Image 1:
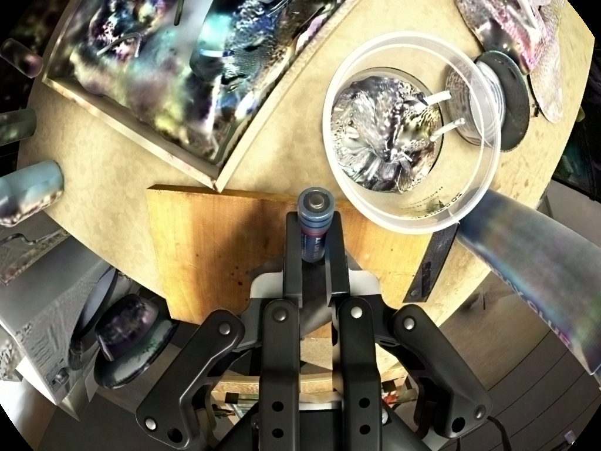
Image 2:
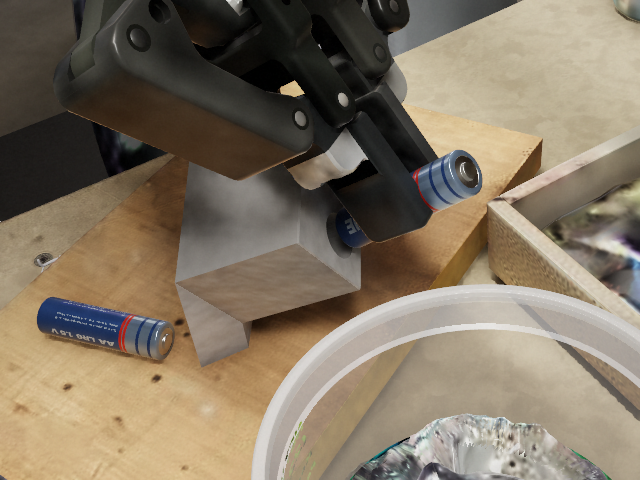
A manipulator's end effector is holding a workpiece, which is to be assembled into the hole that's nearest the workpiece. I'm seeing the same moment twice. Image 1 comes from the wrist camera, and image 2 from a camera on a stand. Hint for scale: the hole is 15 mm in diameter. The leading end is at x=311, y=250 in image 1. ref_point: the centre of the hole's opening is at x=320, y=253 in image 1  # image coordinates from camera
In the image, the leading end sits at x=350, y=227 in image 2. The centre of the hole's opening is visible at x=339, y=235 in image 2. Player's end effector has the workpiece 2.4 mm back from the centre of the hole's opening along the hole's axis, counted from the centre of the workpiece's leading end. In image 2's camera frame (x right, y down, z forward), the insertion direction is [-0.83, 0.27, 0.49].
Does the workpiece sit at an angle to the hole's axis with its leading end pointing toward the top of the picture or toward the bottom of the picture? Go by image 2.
down

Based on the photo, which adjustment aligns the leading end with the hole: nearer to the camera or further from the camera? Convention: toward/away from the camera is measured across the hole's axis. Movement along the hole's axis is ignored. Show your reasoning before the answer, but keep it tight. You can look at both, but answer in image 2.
Image 2: leading end at x=350, y=227, hole at x=339, y=235
Image 1: leading end at x=311, y=250, hole at x=320, y=253
Let g be the gap along the axis, d the offset away from image 2's camera, and s the offset downward in image 2
s ≈ -1.3 mm
In image 2 it looks 4.2 mm out along the axis: 0.88 g + 0.48 d = 4.2
In image 1 it looks -4.2 mm across the axis (right is positive): -0.8 d + 0.61 s = -4.2
Solving: g = 2.4 mm, d = 4.3 mm
=> nearer

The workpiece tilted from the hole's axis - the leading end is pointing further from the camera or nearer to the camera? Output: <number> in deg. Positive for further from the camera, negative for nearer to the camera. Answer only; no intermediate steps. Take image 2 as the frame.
16
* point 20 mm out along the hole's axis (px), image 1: x=314, y=231
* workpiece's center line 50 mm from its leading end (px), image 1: x=316, y=200
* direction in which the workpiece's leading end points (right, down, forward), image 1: [0.01, 0.46, 0.89]
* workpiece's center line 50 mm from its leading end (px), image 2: x=469, y=170
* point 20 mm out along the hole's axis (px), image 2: x=395, y=217
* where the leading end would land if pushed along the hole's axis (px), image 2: x=344, y=229
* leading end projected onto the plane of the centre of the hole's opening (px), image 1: x=312, y=253

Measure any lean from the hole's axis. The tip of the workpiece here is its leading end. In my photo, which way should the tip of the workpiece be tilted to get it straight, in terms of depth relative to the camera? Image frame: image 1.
Toward the camera

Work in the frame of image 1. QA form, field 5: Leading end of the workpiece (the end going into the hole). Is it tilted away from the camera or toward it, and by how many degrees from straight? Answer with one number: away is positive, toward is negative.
15°
